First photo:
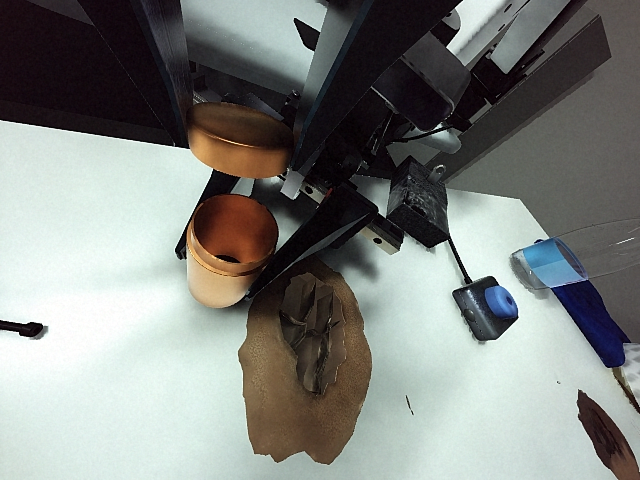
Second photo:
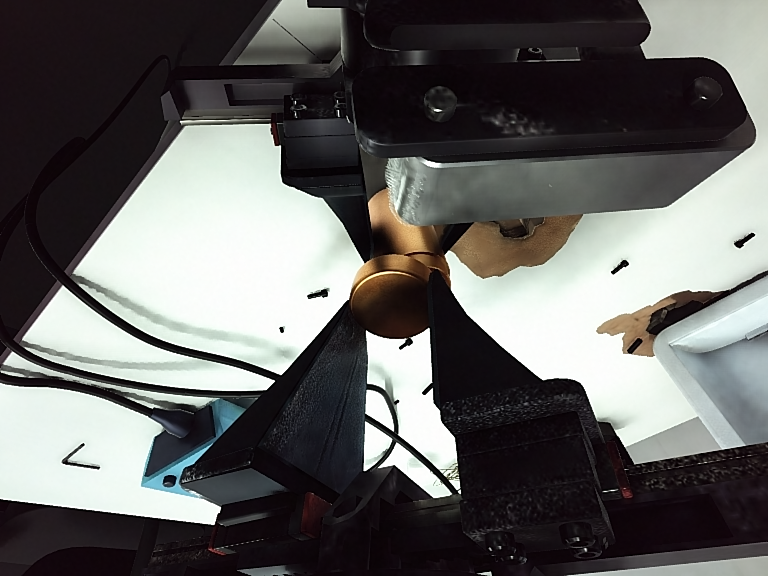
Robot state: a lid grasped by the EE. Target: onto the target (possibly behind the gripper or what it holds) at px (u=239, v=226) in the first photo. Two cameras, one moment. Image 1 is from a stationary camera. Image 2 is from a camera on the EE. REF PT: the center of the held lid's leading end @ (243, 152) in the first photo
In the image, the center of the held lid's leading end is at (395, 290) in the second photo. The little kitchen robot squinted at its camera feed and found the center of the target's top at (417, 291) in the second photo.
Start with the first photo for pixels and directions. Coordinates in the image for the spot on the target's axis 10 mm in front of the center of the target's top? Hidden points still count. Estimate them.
(244, 211)

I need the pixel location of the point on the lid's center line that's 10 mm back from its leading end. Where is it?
(245, 123)

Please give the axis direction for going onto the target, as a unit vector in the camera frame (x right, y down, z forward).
[-0.46, 0.46, 0.76]

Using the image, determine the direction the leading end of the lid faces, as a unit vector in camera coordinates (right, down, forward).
[-0.31, 0.67, 0.67]

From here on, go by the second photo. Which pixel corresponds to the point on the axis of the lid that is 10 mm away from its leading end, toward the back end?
(393, 307)

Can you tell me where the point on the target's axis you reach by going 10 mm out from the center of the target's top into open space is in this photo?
(422, 308)

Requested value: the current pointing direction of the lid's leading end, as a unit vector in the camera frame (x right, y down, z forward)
[0.08, -0.60, 0.80]

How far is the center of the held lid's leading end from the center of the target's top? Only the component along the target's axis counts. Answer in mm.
15.1 mm

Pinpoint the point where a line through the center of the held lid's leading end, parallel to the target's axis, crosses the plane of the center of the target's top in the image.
(388, 264)

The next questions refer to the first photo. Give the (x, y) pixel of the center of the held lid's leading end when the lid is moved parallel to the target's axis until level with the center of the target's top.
(236, 180)

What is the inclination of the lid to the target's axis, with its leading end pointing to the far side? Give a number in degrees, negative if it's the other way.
-13.1

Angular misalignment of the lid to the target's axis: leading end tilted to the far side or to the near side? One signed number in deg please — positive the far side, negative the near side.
-13.1

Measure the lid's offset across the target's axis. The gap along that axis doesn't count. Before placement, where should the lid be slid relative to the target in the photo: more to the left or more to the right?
It should be slid more to the right.

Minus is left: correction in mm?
5.5 mm

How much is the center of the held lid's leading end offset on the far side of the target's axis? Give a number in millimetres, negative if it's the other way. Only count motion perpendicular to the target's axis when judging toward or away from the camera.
21.4

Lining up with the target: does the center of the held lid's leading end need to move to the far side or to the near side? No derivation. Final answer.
near side

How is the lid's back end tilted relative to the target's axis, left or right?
left

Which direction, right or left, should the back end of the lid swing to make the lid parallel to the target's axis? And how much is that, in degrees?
right, 9.2°
